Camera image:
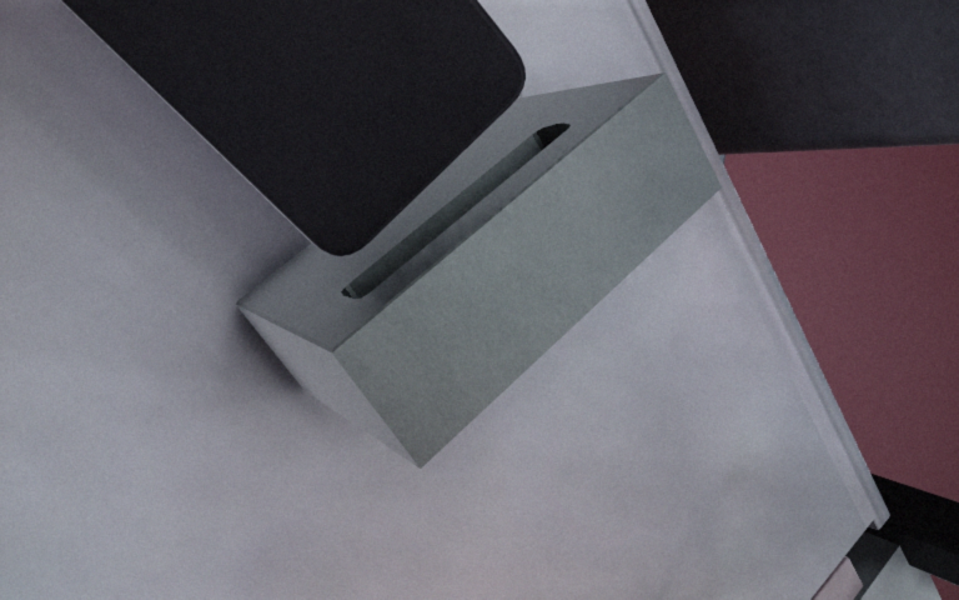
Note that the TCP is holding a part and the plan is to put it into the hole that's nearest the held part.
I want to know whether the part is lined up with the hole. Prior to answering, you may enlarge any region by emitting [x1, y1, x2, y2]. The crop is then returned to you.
[190, 0, 710, 520]
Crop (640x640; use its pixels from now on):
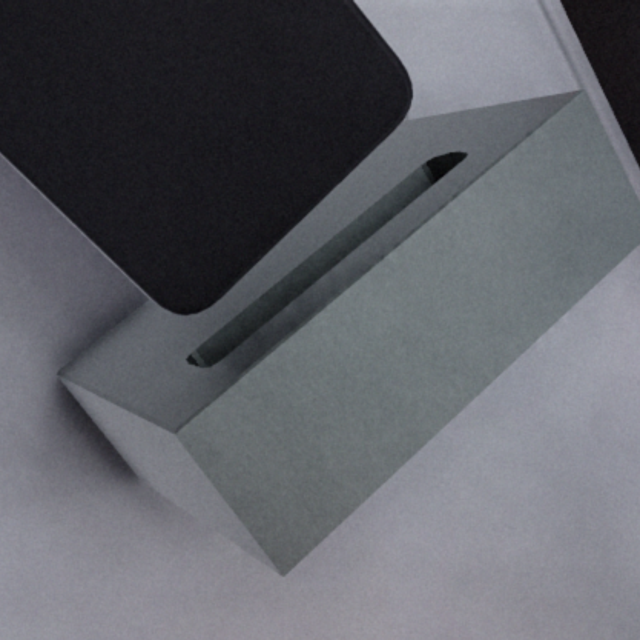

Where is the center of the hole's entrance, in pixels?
(331, 253)

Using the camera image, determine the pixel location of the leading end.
(305, 212)

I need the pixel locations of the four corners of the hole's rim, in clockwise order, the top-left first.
(180, 361), (434, 154), (475, 149), (209, 370)

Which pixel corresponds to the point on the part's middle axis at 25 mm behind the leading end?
(227, 127)

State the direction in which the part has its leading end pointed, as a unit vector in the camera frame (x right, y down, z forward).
[0.64, 0.65, 0.41]

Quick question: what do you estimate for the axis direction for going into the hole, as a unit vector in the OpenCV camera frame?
[0.51, 0.77, 0.38]

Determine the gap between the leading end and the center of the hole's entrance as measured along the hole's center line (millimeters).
11.0

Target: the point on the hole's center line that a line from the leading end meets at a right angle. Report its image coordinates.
(305, 212)

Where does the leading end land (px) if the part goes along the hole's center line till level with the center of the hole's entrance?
(331, 253)

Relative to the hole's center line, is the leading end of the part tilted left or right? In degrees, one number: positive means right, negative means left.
10

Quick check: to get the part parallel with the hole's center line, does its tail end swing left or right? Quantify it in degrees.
10° right

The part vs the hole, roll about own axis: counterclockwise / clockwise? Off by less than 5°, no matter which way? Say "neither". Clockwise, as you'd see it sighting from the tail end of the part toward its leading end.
clockwise

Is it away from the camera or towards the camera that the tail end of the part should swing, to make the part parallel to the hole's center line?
away
